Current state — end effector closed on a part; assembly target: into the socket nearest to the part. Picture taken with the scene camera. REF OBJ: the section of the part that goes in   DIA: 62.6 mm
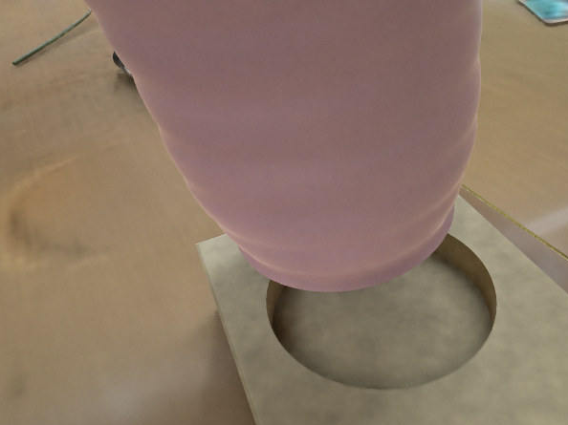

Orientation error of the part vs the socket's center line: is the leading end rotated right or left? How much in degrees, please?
Right, 4°
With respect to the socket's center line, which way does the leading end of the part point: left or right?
Right
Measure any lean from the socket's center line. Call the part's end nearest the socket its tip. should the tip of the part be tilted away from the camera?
no
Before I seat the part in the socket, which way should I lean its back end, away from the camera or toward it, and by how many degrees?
Away from the camera, by 3 degrees.
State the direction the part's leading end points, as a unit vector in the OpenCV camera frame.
[0.21, 0.71, 0.67]
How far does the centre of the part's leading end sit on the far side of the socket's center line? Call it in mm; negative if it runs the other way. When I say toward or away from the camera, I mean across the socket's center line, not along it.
10.5
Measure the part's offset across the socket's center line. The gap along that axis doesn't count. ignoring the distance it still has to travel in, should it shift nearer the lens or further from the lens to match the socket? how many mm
nearer the lens, 10.5 mm
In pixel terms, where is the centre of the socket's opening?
(376, 289)
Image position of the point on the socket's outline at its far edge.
(369, 217)
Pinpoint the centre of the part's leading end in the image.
(340, 211)
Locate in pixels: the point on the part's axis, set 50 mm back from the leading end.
(309, 37)
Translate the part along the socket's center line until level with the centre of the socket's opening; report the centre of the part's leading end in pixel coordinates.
(345, 264)
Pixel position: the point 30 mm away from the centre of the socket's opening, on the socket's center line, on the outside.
(373, 208)
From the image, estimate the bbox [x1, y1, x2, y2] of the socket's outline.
[266, 216, 496, 388]
